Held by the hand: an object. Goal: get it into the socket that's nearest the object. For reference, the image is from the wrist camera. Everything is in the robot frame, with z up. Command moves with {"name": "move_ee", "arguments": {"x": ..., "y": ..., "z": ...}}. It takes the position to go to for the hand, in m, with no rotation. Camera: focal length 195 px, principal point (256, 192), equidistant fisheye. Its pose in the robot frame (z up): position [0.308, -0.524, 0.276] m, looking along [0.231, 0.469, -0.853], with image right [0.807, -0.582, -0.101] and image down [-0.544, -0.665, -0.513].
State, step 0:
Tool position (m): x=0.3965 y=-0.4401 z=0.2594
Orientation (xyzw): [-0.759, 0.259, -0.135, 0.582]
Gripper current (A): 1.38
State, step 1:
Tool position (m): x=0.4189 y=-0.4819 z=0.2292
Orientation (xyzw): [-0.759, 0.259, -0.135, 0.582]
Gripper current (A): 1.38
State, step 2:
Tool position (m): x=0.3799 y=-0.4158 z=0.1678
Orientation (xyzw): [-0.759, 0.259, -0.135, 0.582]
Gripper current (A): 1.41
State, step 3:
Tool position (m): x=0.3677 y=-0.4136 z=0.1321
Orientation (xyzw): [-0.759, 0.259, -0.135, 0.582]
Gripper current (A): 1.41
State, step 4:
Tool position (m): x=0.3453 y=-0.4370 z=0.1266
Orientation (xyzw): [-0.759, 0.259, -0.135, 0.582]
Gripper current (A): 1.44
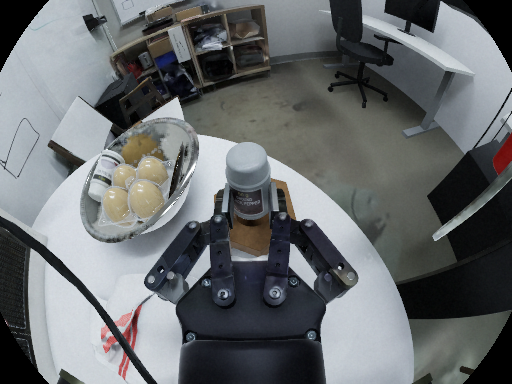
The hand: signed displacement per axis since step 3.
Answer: x=-0.0224 y=-0.0234 z=-0.0055

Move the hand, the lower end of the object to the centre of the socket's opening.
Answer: {"name": "move_ee", "arguments": {"x": 0.3445, "y": -0.4368, "z": 0.1119}}

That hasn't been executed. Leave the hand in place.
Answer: {"name": "move_ee", "arguments": {"x": 0.3453, "y": -0.4370, "z": 0.1266}}
